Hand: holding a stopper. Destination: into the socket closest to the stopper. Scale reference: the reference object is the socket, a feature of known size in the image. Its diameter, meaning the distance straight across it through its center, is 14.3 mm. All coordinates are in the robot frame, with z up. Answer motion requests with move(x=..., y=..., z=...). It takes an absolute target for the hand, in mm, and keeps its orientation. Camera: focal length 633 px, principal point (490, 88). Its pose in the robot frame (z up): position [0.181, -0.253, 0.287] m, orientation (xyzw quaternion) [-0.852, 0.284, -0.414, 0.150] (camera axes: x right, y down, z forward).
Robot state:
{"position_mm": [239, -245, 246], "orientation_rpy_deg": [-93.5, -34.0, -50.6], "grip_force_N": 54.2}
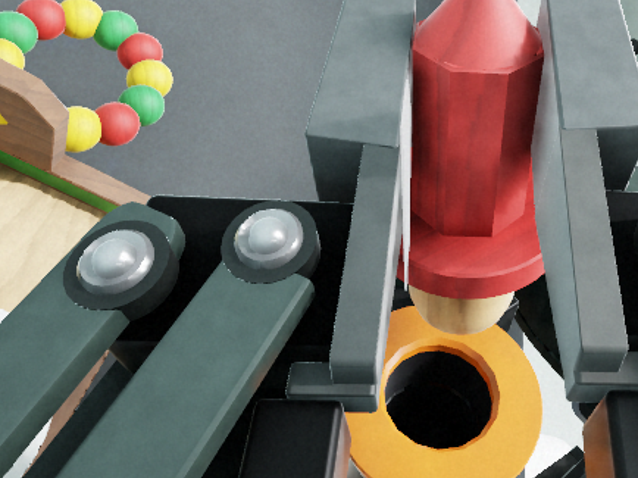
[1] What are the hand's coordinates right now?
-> [239, -245, 246]
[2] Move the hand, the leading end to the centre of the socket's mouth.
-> move(x=232, y=-253, z=240)
